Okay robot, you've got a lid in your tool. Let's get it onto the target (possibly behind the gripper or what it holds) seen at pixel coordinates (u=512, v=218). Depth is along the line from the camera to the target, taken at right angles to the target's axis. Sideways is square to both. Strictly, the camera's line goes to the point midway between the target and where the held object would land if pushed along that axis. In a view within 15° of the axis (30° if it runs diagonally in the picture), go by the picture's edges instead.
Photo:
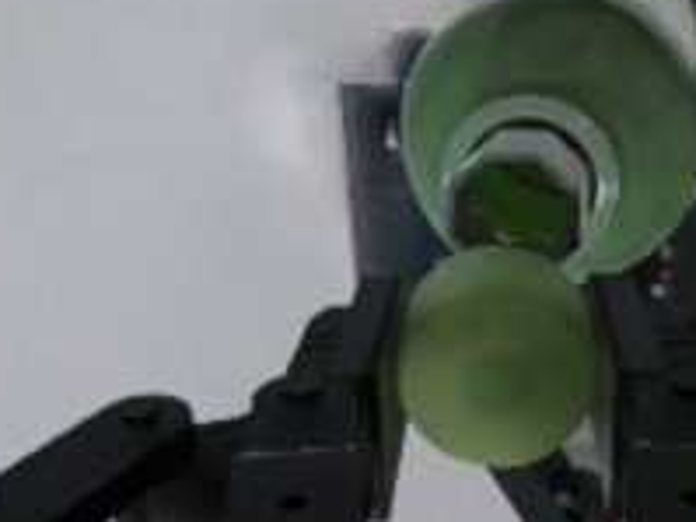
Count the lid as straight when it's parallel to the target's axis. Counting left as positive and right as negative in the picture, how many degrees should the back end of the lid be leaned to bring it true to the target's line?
7.8°

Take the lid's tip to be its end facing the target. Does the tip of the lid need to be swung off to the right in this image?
Yes.

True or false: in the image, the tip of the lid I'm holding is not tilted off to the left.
False

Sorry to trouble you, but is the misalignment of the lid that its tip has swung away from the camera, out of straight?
Yes

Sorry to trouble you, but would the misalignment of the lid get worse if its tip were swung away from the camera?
Yes

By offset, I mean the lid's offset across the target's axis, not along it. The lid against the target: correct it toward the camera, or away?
toward the camera
